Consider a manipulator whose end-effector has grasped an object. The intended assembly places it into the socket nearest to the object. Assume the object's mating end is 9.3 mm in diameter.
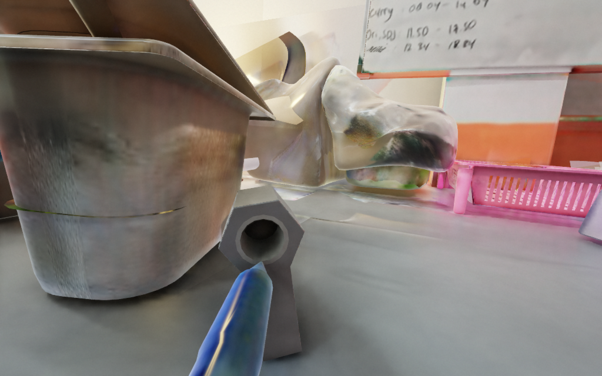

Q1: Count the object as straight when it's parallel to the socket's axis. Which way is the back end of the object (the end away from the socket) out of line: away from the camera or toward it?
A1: Toward it
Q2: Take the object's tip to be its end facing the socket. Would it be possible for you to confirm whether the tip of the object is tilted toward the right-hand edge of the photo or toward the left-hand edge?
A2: It is tilted toward the right-hand edge.
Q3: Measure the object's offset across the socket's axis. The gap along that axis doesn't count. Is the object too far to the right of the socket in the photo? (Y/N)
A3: N
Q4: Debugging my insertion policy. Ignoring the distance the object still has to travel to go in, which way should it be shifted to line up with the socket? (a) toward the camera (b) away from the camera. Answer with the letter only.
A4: a
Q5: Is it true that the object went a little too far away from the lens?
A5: Yes
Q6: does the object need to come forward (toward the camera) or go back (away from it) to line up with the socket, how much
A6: forward, 7.0 mm
